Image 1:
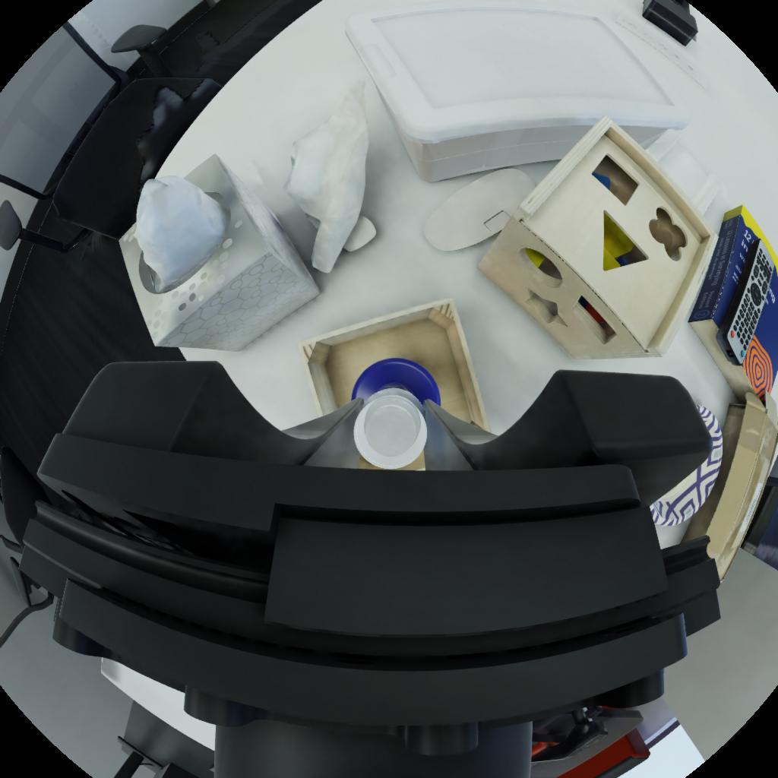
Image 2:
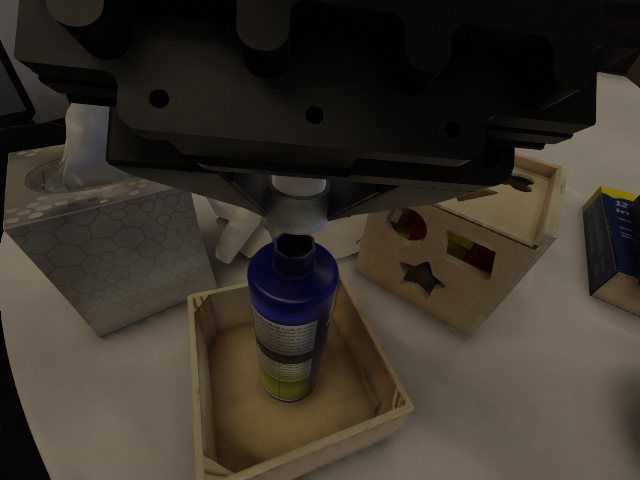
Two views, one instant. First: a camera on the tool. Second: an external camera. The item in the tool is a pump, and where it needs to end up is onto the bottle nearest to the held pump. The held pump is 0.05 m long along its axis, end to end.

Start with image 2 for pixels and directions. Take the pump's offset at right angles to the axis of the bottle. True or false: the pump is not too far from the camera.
True
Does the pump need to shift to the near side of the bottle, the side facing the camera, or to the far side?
far
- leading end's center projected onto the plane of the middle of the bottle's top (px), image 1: [395, 413]
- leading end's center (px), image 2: [297, 216]
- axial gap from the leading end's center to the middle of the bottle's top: 20.0 mm
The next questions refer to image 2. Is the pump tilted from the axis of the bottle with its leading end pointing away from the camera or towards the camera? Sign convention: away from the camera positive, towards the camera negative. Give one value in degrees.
-4
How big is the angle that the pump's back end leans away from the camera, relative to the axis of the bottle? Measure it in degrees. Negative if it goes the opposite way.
4
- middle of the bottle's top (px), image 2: [294, 243]
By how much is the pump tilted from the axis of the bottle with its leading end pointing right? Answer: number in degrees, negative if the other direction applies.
-1
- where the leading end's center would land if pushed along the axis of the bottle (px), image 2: [295, 247]
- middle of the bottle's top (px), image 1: [394, 407]
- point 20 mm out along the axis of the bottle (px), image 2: [295, 212]
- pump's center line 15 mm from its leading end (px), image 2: [298, 186]
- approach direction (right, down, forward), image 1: [0.06, -0.06, 1.00]
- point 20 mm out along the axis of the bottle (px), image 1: [392, 413]
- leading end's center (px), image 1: [393, 419]
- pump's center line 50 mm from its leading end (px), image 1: [390, 433]
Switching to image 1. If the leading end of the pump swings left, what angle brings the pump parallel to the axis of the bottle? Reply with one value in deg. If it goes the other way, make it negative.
-1
